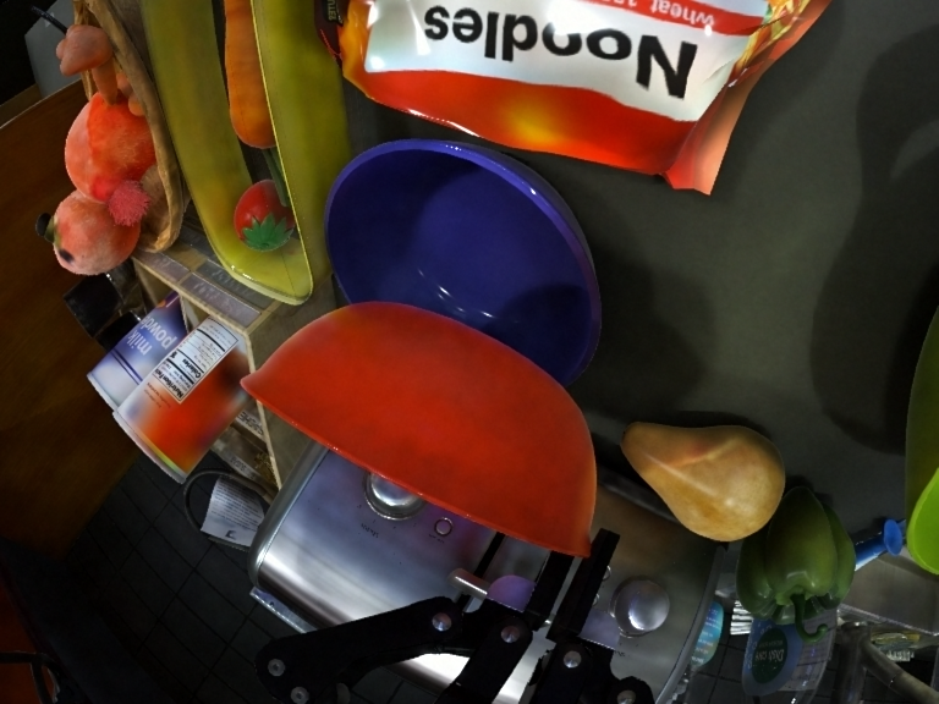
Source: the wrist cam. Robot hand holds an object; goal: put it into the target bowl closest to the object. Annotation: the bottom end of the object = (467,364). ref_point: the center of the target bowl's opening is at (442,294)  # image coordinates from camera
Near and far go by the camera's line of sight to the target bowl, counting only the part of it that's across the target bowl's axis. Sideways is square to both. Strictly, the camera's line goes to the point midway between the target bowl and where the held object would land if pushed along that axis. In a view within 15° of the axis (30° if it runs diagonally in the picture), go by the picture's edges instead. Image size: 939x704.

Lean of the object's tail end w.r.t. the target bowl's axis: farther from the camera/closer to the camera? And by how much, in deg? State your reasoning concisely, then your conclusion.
If it were straight, the object would be seen about 56° from end-on
It's seen about 75° from end-on
Its tail end leans 75 - 56 = 19° farther from the camera, so its leading end points closer to the camera
Answer: farther, 19 deg
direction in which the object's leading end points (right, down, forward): [0.43, -0.86, 0.28]
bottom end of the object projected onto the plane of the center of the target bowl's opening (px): (496,321)
